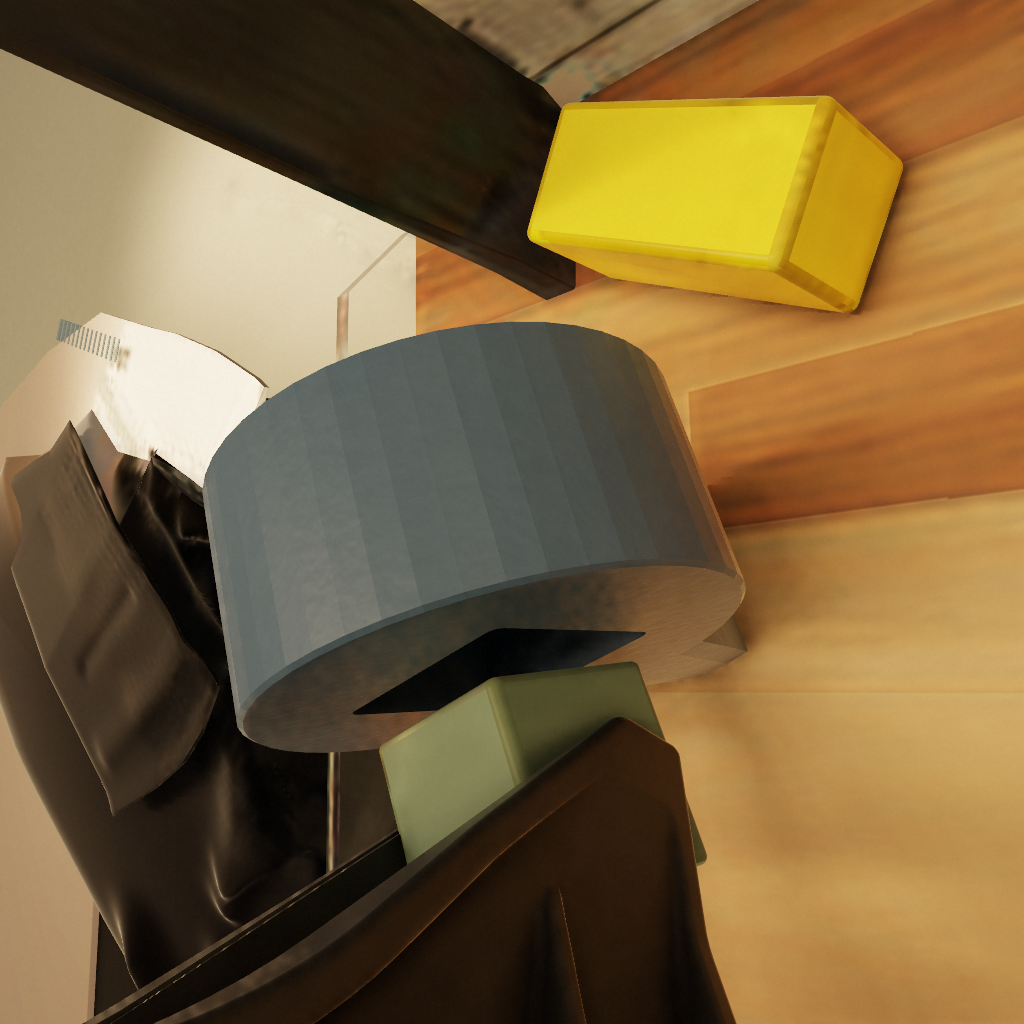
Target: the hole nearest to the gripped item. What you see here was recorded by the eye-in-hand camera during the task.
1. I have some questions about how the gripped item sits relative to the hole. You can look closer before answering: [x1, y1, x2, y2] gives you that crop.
[270, 390, 850, 970]
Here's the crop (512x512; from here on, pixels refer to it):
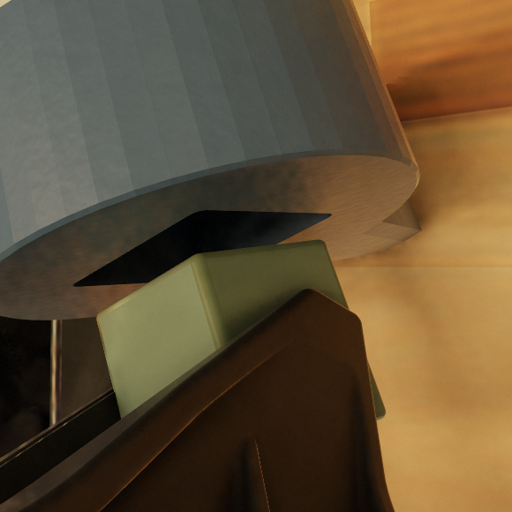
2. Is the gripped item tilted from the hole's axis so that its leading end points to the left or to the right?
Left
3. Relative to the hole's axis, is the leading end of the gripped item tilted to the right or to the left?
Left
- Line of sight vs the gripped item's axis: 79.6 deg
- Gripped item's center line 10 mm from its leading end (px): (226, 333)
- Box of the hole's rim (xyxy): [67, 209, 336, 287]
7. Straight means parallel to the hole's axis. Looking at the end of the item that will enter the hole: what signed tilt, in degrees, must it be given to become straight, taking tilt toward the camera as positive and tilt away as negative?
-1.8°
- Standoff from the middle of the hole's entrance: 3.9 mm
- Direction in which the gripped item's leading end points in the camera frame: [-0.29, -0.89, 0.36]
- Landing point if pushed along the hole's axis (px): (203, 253)
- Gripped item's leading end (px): (209, 275)
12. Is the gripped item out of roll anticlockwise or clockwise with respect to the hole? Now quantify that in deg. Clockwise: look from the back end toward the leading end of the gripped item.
Anticlockwise, 4.9 deg
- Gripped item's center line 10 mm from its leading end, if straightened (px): (224, 334)
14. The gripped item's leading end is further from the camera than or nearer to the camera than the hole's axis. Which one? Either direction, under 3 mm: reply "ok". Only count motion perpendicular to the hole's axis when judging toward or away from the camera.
ok
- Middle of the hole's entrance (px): (203, 250)
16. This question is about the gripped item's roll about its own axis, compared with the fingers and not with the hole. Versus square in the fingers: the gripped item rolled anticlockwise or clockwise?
Anticlockwise
